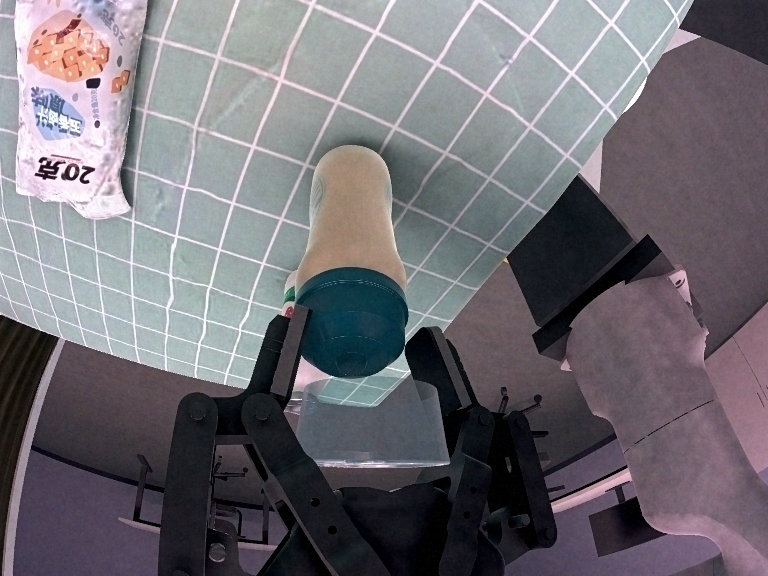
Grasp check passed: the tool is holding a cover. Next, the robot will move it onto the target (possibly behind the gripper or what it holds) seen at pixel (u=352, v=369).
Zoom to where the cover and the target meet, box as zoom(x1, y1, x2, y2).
zoom(280, 270, 510, 500)
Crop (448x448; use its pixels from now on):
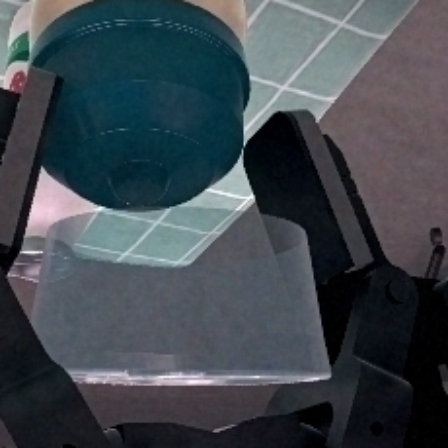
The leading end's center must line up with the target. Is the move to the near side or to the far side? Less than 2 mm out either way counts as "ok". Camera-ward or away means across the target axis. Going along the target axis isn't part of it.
ok
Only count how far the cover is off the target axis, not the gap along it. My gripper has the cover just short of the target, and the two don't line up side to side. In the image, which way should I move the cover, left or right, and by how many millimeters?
Left, 6 mm
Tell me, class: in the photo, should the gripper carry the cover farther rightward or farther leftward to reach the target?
It should carry it farther leftward.
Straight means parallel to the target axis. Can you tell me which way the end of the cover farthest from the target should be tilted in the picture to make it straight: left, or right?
Right
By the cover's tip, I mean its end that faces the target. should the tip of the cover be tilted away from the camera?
yes
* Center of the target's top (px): (140, 193)
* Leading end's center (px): (176, 240)
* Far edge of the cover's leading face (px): (177, 265)
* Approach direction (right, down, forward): [-0.08, -0.71, 0.70]
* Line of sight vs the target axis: 58°
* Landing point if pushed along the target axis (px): (173, 191)
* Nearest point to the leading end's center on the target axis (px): (141, 242)
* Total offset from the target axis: 6 mm
